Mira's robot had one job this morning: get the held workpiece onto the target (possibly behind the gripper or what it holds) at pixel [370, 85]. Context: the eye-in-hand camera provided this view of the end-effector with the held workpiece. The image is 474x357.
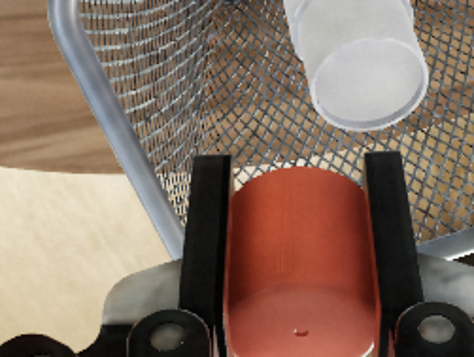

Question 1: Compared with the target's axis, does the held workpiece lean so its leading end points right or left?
Right
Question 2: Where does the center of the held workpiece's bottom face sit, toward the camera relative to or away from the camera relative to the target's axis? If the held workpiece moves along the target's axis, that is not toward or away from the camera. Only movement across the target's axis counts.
Away
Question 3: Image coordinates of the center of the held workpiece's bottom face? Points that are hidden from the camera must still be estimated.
[299, 219]
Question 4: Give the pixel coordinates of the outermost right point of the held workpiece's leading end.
[372, 208]
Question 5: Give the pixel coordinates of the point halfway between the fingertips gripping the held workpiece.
[299, 192]
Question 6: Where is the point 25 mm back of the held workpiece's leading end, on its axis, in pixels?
[301, 328]
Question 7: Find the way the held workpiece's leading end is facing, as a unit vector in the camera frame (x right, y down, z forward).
[0.03, -0.62, 0.79]
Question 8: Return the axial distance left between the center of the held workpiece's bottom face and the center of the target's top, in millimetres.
22 mm
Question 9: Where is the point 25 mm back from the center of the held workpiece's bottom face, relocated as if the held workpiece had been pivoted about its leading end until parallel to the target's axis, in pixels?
[318, 328]
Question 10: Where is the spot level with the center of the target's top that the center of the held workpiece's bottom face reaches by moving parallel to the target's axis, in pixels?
[285, 140]
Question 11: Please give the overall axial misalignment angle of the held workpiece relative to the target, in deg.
6.6°
